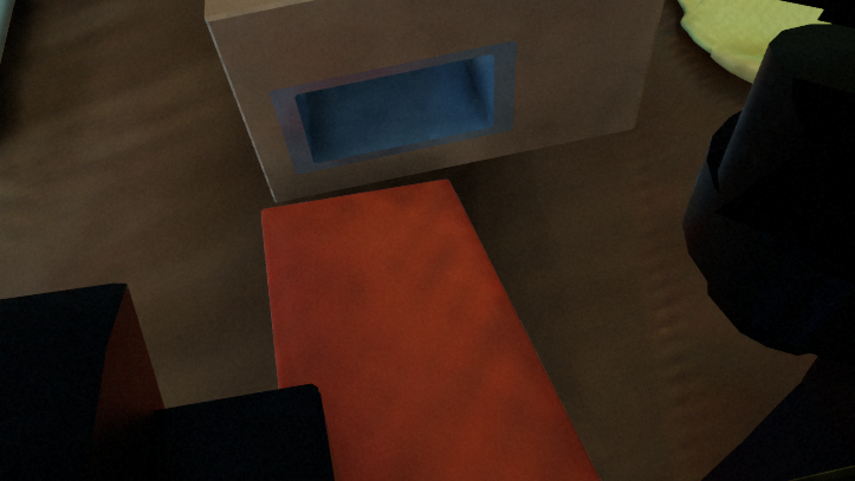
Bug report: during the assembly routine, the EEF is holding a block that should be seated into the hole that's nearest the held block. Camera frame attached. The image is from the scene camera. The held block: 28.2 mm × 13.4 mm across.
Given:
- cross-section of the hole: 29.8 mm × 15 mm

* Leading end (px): (358, 225)
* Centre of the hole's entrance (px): (399, 111)
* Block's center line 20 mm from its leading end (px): (389, 331)
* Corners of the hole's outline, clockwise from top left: (293, 95), (494, 53), (493, 126), (314, 163)
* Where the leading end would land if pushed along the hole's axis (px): (348, 169)
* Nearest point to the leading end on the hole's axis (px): (415, 167)
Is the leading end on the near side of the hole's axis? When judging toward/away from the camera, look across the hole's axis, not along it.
No
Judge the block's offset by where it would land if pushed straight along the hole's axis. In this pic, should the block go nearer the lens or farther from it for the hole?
Nearer
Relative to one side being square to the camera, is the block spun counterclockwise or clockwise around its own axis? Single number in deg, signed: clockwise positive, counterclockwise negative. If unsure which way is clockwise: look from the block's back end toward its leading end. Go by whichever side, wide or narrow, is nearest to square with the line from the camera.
9
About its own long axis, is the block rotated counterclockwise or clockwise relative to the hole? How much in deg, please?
Clockwise, 7°
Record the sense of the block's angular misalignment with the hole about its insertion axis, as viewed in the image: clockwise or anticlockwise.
clockwise
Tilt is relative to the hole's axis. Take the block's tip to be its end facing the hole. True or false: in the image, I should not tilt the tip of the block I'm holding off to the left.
True
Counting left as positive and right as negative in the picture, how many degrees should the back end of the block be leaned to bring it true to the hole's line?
5°
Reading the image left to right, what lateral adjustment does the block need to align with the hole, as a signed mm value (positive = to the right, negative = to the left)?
+9.9 mm
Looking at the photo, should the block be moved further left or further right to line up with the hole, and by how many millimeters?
Further right, 9.9 mm
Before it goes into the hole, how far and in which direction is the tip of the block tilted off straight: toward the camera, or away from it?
8° away from the camera
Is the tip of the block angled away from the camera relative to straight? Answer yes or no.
yes
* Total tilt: 10°
